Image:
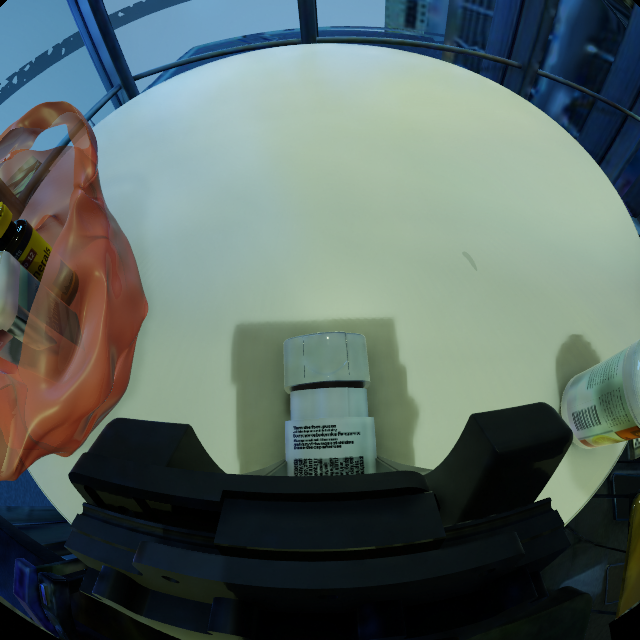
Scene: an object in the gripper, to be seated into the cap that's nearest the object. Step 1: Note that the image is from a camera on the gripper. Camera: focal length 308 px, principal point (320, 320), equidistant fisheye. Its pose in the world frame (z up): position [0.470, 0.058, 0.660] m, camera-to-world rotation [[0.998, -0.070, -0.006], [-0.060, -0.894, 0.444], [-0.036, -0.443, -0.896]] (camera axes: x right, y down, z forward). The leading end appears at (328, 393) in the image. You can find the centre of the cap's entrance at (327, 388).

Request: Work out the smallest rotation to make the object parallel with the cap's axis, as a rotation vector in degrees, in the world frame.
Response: [-1, 0, 2]

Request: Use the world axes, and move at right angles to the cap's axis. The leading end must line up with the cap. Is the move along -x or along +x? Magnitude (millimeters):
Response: 0 mm

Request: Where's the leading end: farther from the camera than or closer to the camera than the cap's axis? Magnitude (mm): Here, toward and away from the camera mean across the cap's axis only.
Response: Hard to tell from this view: probably between 6 mm closer and 4 mm farther. A closer look or another angle would help.

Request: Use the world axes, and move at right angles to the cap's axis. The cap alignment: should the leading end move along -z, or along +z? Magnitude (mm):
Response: Unclear from this view: probably between 6 mm -z and 4 mm +z. I'd look again from closer, or from another side.

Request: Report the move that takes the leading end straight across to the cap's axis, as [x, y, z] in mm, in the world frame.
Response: [-0.3, 0.0, -0.2]

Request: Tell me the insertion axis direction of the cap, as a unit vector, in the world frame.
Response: [0.00, 1.00, 0.00]

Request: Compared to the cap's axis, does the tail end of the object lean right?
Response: no
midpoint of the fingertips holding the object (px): (329, 463)
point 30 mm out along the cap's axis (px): (331, 444)
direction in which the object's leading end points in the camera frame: [-0.03, -0.90, 0.43]
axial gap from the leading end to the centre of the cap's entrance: 3 mm
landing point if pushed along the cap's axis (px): (328, 387)
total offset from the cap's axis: 0 mm
